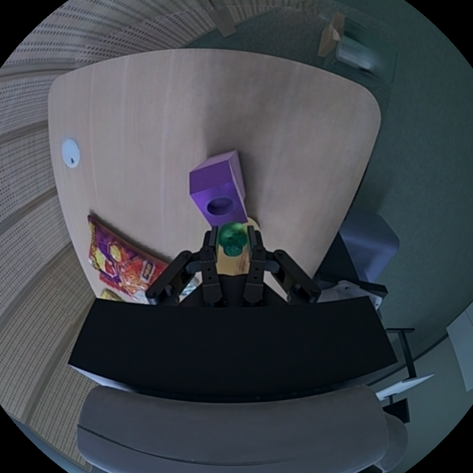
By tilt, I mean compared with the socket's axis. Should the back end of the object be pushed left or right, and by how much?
Right, 7°

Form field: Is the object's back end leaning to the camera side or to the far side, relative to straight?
The back end leans 11° to the camera side.

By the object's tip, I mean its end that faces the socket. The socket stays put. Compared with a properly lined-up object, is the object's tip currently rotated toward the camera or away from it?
The tip is rotated 11° away from the camera.

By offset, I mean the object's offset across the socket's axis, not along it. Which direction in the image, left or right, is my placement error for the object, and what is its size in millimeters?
Right, 9.1 mm

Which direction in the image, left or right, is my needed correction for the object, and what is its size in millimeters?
Left, 9.1 mm

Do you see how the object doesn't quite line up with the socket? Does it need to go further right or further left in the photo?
It needs to go further left.
